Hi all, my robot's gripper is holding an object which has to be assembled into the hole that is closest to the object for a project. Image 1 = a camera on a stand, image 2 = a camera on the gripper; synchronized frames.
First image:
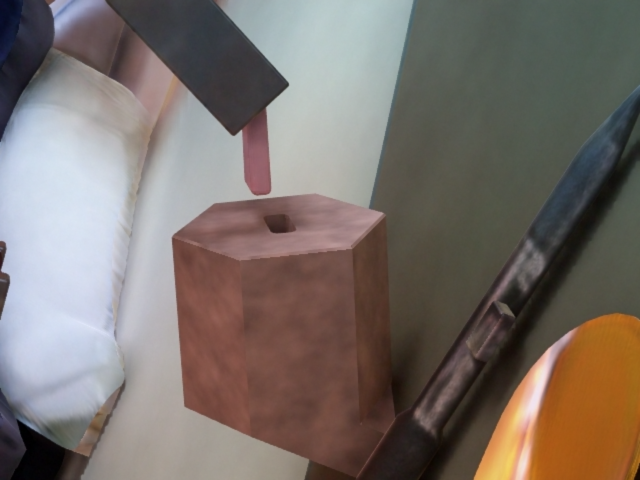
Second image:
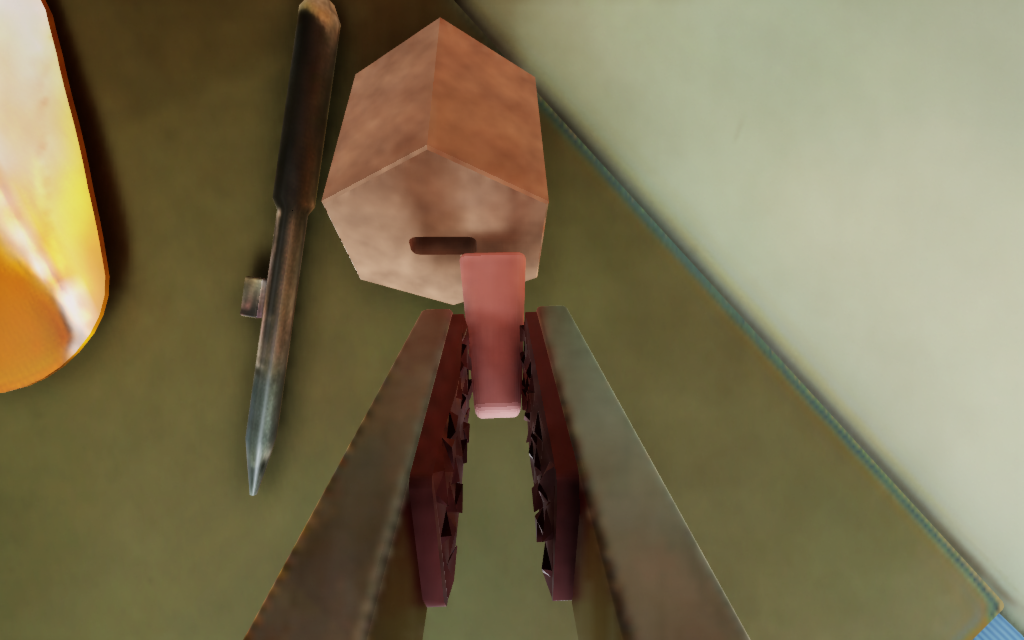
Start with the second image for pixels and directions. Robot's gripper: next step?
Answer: Shift the object 10.6 mm left and 3.9 mm to the far side. Then push it straight in.
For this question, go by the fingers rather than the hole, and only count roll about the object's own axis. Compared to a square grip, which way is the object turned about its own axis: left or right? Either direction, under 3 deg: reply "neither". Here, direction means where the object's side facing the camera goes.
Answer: neither
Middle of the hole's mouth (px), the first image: (279, 223)
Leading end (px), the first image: (258, 189)
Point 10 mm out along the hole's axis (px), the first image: (277, 182)
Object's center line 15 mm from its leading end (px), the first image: (254, 128)
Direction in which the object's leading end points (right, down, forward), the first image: [0.04, 0.96, 0.29]
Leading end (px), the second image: (492, 257)
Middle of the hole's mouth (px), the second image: (443, 245)
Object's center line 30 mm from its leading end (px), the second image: (497, 393)
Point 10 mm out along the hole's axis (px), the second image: (441, 282)
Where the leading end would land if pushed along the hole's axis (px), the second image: (492, 236)
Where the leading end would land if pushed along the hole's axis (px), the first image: (259, 211)
